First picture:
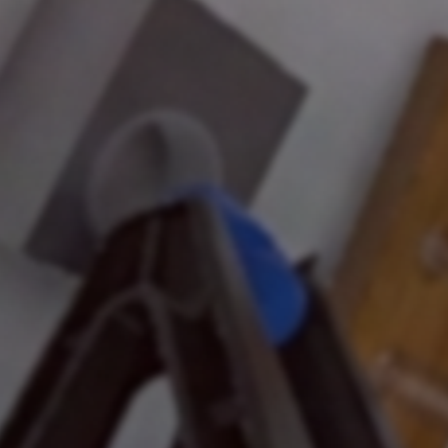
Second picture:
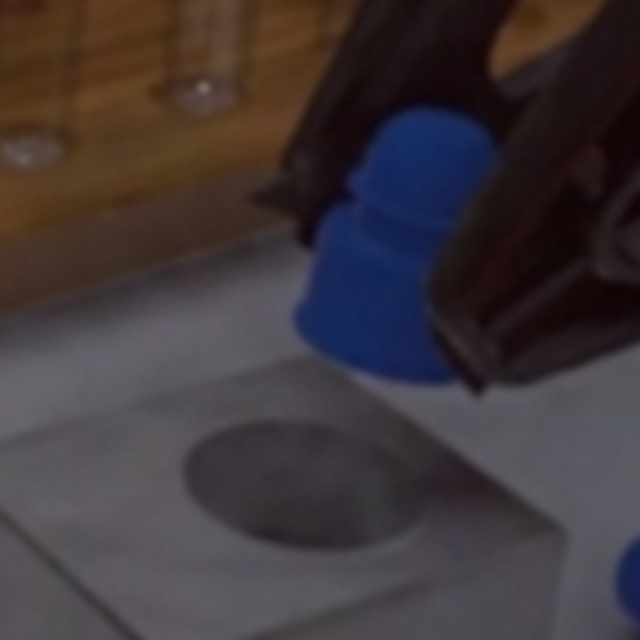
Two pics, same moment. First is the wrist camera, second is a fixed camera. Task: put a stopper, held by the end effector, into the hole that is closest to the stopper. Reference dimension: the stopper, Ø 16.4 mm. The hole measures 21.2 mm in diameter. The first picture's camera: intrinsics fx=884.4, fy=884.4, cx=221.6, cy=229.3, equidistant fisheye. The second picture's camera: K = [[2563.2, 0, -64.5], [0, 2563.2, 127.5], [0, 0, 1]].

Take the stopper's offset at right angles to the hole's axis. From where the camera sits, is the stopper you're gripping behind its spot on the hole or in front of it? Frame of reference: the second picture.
Behind

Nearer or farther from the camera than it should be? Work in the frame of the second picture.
farther

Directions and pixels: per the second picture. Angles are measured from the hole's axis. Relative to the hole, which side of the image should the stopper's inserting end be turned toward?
Right

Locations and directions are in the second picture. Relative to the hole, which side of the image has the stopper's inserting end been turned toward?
Left

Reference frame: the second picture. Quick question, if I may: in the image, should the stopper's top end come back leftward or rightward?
It should come back 7° leftward.

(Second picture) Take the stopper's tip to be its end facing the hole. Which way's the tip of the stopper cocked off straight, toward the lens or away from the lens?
Toward

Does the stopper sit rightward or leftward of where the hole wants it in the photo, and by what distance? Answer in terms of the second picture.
Rightward, 5.4 mm
